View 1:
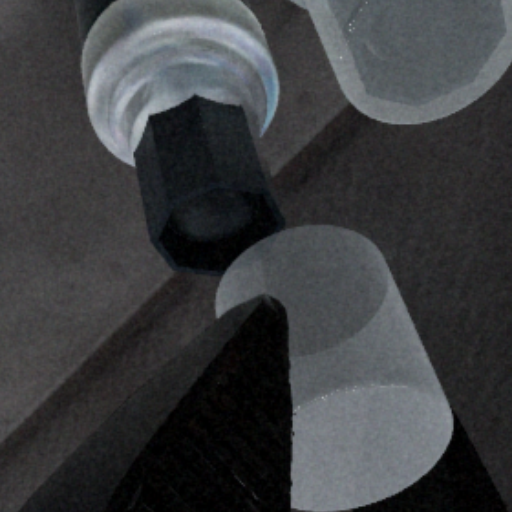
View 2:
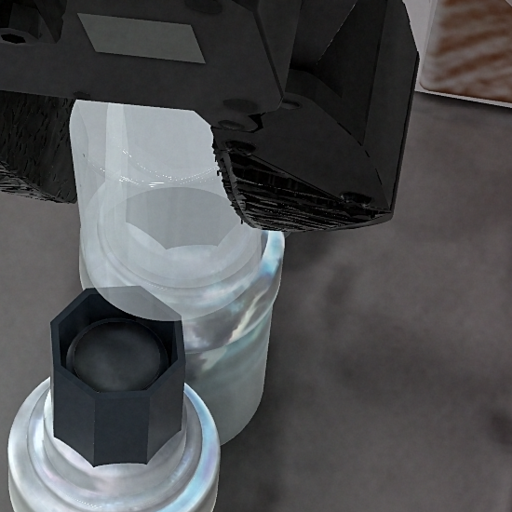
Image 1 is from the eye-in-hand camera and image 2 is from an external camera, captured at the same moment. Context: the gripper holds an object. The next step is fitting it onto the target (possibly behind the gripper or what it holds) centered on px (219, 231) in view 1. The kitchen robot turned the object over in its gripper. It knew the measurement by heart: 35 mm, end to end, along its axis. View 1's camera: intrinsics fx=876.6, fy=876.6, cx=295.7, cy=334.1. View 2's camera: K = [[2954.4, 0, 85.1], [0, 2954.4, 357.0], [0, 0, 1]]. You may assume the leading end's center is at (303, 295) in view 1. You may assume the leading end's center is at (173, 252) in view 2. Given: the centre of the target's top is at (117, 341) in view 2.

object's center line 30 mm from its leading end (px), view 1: (346, 426)
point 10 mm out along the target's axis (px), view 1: (229, 271)
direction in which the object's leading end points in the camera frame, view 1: [-0.21, -0.70, 0.68]
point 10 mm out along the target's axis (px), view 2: (118, 311)
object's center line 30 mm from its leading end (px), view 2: (163, 137)
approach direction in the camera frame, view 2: [-0.01, 0.53, 0.85]
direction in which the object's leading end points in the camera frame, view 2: [0.08, 0.62, 0.78]
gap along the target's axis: 19.3 mm
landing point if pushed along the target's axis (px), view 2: (169, 312)
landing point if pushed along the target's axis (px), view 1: (278, 218)
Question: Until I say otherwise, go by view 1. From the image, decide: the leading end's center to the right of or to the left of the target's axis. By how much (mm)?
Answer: right, 11.5 mm
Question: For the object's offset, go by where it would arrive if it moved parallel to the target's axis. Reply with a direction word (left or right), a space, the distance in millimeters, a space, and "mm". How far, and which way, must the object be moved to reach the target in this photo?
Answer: left 11.5 mm
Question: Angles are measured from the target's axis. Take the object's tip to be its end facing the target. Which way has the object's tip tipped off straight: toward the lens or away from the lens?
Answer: Away from the lens, by 8.3°.
